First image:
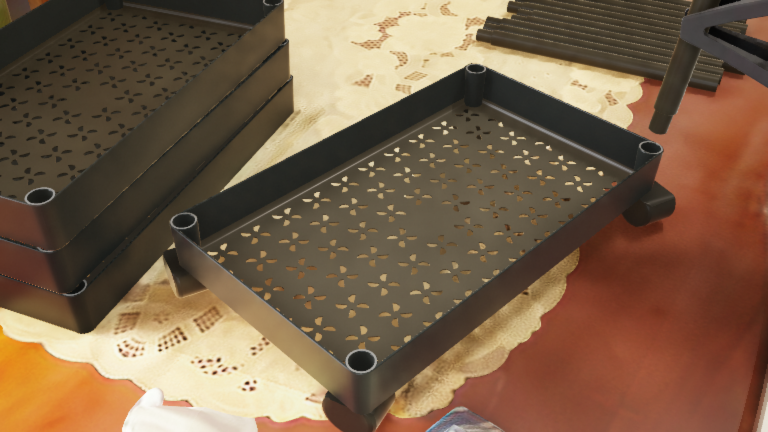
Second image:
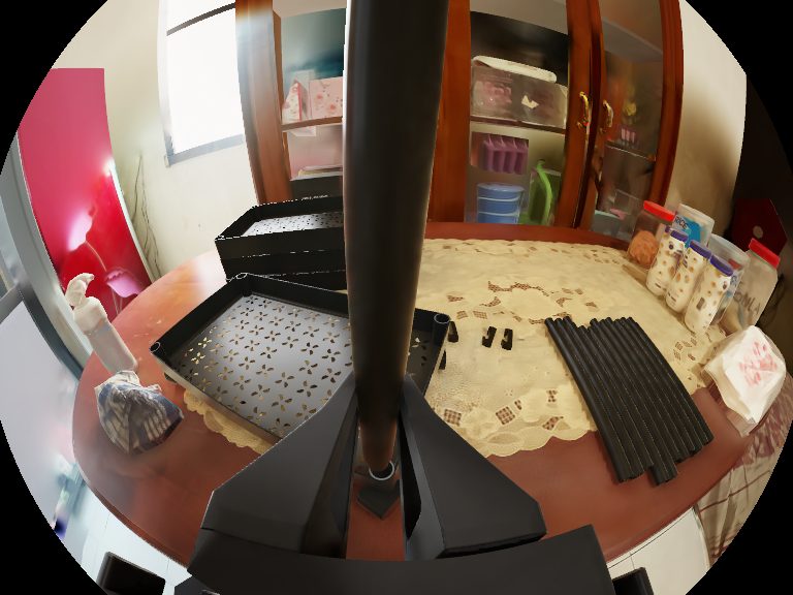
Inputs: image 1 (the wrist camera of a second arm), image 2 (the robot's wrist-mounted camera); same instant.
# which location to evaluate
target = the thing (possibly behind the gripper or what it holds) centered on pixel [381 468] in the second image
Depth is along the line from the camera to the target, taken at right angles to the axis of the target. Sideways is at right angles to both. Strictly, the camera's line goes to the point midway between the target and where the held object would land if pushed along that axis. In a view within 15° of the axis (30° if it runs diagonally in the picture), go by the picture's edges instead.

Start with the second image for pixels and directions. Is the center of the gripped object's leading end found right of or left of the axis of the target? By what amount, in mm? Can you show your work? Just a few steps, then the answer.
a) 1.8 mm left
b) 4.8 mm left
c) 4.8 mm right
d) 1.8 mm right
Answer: Bottom at (377,461), target at (381,468)
Gap along the axis ≈ 16.7 mm
Pushed straight in, it lands at (379,470)
Its miss has a component of 2.7 px left
Scale that way ≈ 1.5 px/mm
Offset = 2.7 / 1.5 = 1.8 mm
=> a
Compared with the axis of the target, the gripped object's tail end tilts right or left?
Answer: right
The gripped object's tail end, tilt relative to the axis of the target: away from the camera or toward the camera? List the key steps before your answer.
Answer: Bottom at (377,461)
50 mm back along its center line: (378,431)
If it were straight, that would be at (370,422)
The difference has a component of 9.6 px toward the camera
At about 1.79 px/mm, that's 9.6 / 1.79 = 5.4 mm
Its tail end leans asin(5.4 / 50) = 6° that way, so its bottom points away from the camera
=> toward
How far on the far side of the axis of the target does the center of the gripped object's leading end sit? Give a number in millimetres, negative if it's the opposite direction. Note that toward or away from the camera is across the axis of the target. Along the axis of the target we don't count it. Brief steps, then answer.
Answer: The second image: bottom at (377,461), target at (381,468)
The first image: bottom at (657,130), target at (650,147)
Let g be the gap along the axis, d the offset away from the second image's camera, and s the offset to the right in the second image
s ≈ -1.8 mm
In the second image it looks 4.8 mm out along the axis: 0.36 g + 0.93 d + 0.01 s = 4.8
In the first image it looks 13.3 mm out along the axis: 0.85 g - 0.06 d + 0.52 s = 13.3
Solving: g = 16.7 mm, d = -1.3 mm
=> -1.3
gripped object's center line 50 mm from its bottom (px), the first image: (680,68)
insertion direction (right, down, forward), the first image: [0.00, 0.78, 0.62]
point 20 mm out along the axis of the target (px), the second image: (379,457)
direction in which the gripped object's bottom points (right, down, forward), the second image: [-0.06, 0.76, 0.64]
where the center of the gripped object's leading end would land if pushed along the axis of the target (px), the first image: (652,149)
